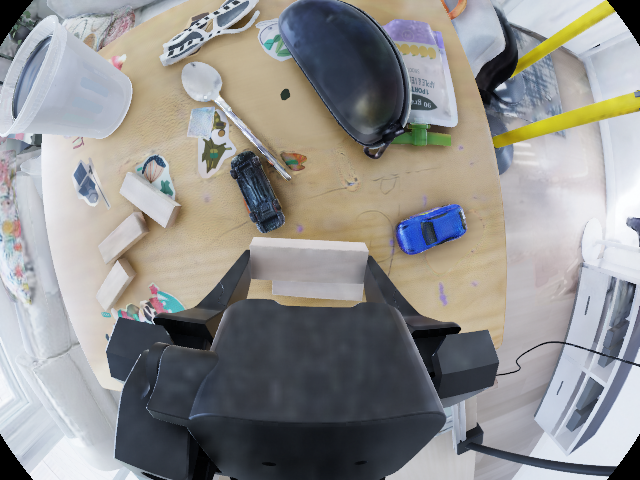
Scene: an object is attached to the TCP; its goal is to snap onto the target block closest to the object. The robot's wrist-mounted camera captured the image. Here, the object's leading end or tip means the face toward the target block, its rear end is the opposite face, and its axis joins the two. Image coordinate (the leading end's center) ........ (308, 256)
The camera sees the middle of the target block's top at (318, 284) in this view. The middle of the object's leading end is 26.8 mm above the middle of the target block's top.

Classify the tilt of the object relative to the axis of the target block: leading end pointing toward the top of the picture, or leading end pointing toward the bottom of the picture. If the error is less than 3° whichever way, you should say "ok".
Up
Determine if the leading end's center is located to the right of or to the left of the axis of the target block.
Left
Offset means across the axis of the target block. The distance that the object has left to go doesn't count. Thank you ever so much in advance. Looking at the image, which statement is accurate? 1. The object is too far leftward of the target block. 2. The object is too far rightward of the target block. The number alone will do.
1
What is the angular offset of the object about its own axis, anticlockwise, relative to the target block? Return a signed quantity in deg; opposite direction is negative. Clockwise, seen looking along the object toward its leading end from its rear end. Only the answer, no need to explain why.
0
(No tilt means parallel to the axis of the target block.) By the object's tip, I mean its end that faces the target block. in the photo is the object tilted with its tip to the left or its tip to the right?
left
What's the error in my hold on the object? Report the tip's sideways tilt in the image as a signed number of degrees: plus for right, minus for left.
-4°
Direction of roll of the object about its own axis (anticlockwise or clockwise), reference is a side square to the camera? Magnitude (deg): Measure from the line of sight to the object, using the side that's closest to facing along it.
Clockwise, 5°
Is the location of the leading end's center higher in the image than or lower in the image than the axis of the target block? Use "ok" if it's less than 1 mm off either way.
Higher
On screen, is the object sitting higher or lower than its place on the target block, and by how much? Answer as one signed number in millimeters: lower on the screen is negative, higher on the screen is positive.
+29.1 mm
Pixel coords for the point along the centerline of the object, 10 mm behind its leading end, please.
(308, 263)
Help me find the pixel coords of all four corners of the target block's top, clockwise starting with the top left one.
(272, 265), (365, 272), (362, 301), (271, 295)
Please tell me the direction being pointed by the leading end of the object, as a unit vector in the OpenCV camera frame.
[-0.05, -0.39, 0.92]
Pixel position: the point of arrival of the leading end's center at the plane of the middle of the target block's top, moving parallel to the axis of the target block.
(310, 249)
